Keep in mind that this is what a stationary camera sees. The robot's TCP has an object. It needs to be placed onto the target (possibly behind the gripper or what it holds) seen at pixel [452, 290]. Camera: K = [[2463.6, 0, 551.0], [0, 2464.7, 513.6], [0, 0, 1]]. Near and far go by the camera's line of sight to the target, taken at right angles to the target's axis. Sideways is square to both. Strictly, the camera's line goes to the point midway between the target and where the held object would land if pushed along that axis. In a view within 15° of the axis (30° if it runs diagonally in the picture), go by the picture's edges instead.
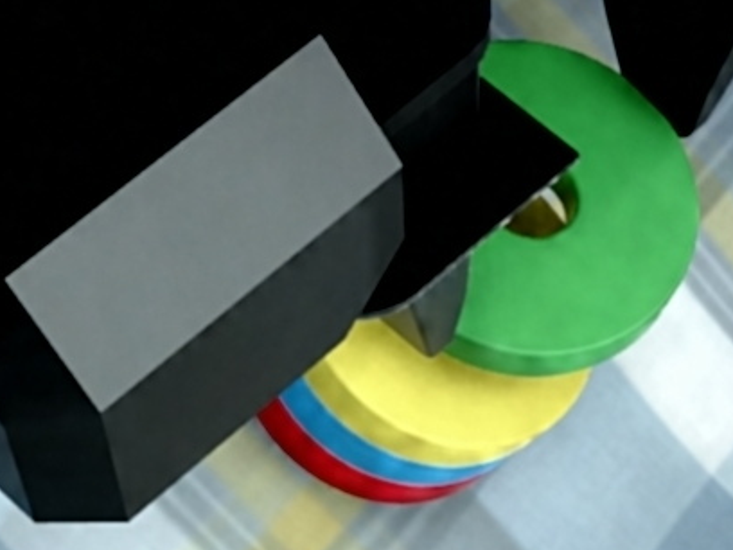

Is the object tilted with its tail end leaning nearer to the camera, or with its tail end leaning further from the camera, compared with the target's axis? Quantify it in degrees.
Nearer, 11 degrees
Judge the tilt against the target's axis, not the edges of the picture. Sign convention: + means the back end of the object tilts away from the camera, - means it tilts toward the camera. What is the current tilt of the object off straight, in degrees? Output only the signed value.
-11
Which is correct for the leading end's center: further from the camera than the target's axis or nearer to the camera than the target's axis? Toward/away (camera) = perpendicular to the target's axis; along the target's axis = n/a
Further
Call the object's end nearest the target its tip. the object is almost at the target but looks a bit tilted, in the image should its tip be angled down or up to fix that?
its tip should be angled up.
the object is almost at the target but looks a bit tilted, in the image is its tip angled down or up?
its tip is angled down.
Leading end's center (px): (519, 219)
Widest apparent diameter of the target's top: 338 px
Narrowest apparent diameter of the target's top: 275 px
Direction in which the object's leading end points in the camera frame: [-0.21, 0.31, 0.93]
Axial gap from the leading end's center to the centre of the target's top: 11.5 mm
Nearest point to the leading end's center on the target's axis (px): (491, 255)
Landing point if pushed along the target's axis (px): (480, 255)
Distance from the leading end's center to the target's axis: 7.3 mm
